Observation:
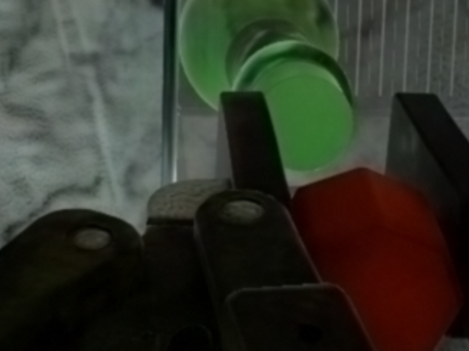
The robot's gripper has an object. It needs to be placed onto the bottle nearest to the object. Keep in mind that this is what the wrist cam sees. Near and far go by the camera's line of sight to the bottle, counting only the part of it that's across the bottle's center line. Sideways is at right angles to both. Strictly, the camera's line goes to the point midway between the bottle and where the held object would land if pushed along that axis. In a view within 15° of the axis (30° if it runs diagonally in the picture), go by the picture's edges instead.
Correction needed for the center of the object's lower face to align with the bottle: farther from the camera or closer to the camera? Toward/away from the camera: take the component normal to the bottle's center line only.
farther
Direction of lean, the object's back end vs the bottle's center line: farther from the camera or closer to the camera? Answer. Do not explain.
farther
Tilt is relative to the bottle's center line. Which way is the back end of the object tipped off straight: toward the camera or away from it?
The back end is tipped away from the camera.
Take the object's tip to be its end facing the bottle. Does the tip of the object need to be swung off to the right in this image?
No.
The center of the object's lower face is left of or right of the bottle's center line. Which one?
left
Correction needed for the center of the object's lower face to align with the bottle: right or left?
right
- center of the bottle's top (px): (303, 124)
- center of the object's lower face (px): (355, 244)
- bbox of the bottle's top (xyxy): [254, 75, 353, 172]
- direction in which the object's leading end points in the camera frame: [-0.03, -0.33, 0.94]
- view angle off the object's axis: 35°
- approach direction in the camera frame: [-0.04, -0.15, 0.99]
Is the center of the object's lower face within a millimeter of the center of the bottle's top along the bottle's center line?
no
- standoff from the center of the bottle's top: 78.4 mm
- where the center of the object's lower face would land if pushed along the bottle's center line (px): (280, 101)
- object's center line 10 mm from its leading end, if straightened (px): (370, 275)
